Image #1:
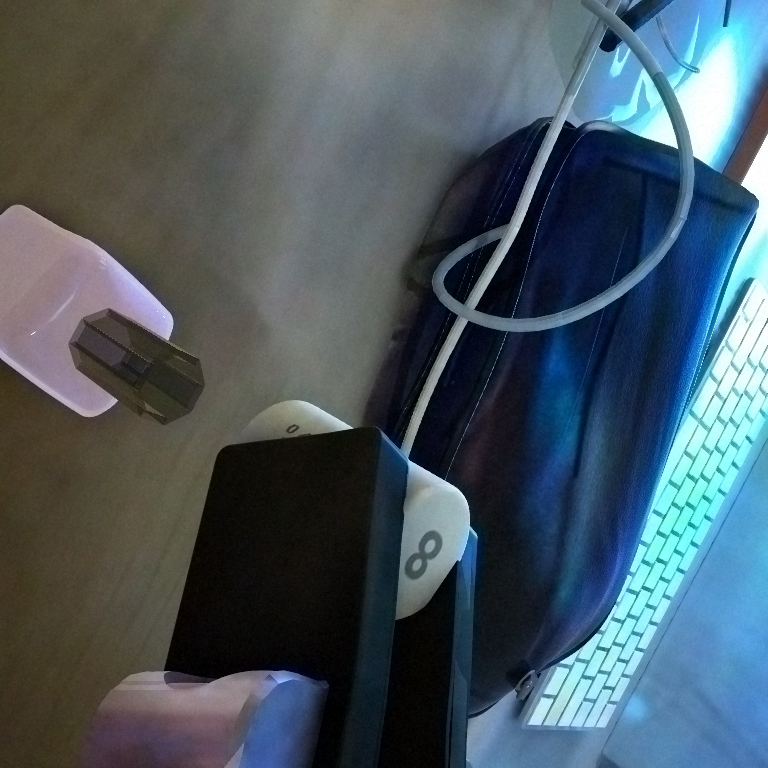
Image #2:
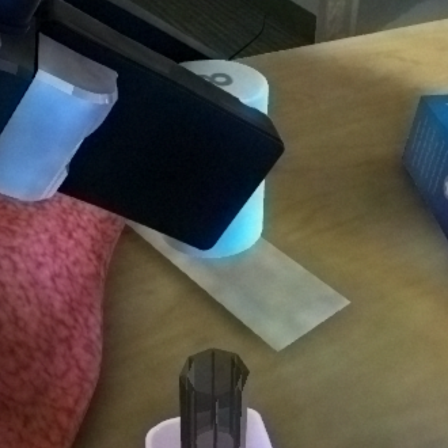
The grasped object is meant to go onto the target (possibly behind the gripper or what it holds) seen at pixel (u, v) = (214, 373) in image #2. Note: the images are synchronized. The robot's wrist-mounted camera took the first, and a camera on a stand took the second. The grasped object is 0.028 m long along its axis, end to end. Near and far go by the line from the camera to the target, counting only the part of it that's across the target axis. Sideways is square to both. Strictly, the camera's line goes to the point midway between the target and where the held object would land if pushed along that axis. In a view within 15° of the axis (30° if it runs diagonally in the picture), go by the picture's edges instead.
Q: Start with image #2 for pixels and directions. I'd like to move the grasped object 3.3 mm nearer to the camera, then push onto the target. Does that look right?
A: Yes. It's already straight, so go ahead.
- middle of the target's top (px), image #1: x=170, y=387
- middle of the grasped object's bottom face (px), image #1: x=279, y=460
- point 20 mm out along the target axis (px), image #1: x=237, y=434
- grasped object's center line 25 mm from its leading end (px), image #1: x=408, y=545
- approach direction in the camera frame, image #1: [-0.68, -0.35, 0.64]
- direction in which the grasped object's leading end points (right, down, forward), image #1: [-0.69, -0.33, 0.65]
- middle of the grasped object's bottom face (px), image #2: x=210, y=226
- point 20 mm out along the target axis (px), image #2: x=214, y=296
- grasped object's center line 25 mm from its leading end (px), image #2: x=212, y=94
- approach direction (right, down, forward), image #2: [-0.05, 0.83, 0.55]
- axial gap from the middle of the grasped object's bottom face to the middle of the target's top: 33.3 mm
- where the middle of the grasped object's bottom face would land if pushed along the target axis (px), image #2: x=210, y=360
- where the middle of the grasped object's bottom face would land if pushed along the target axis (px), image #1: x=157, y=377
